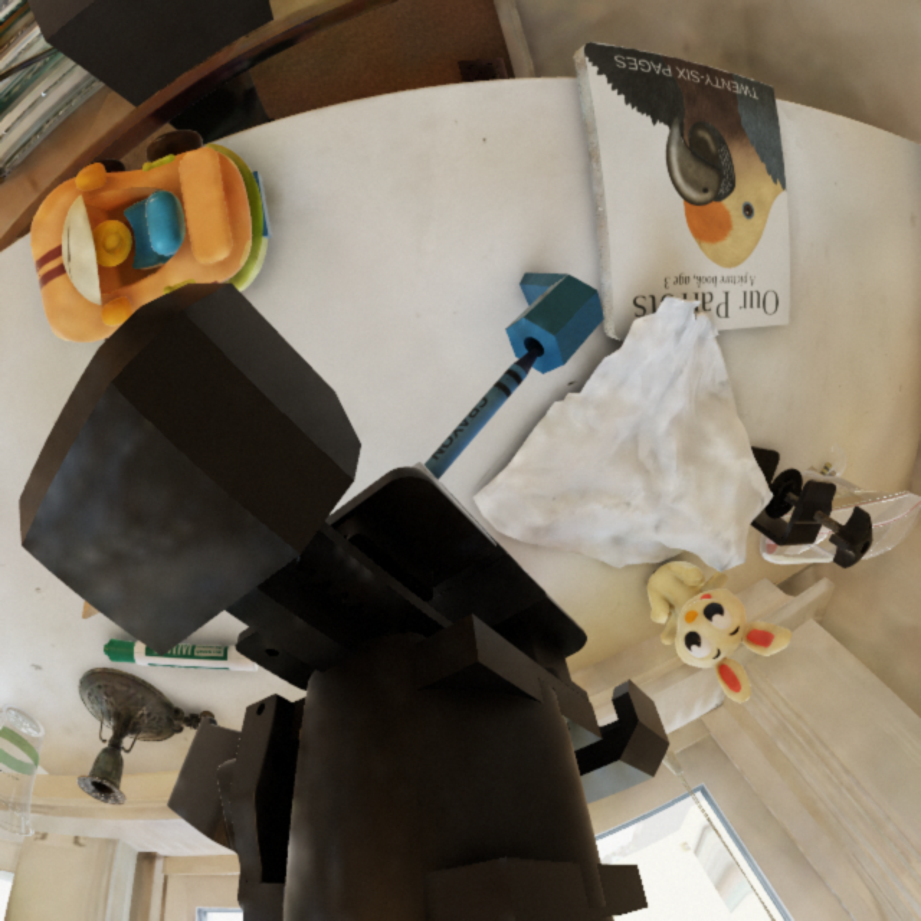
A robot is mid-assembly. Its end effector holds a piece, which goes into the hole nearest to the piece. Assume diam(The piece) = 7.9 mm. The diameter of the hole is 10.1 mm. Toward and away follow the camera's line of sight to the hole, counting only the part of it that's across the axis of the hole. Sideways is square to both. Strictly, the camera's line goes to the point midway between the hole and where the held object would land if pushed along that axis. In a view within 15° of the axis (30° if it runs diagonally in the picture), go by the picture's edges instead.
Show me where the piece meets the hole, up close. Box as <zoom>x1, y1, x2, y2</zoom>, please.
<zoom>450, 310, 600, 460</zoom>
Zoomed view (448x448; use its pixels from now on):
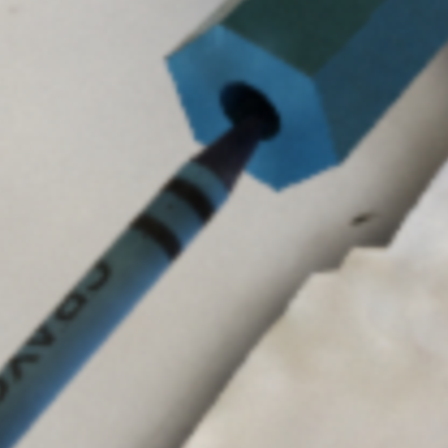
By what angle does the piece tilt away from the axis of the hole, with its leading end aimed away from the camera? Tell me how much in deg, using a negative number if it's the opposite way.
-9
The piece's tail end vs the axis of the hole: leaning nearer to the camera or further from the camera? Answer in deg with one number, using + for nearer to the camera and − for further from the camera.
-9
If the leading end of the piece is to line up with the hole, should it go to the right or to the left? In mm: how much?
left, 2 mm
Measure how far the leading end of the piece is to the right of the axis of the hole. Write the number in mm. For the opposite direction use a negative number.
+2
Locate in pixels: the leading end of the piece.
[257, 123]
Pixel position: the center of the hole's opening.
[249, 111]
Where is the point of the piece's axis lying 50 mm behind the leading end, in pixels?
[29, 382]
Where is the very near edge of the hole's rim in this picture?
[265, 95]
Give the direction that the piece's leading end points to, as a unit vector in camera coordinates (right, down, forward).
[0.63, -0.74, 0.23]
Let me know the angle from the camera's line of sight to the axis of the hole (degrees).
52 degrees
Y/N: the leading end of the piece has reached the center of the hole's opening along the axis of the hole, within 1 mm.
yes
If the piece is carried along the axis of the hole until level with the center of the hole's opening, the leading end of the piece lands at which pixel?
[259, 121]
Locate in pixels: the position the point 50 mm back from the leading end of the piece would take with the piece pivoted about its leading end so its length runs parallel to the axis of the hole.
[34, 359]
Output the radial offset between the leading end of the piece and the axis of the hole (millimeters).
2 mm
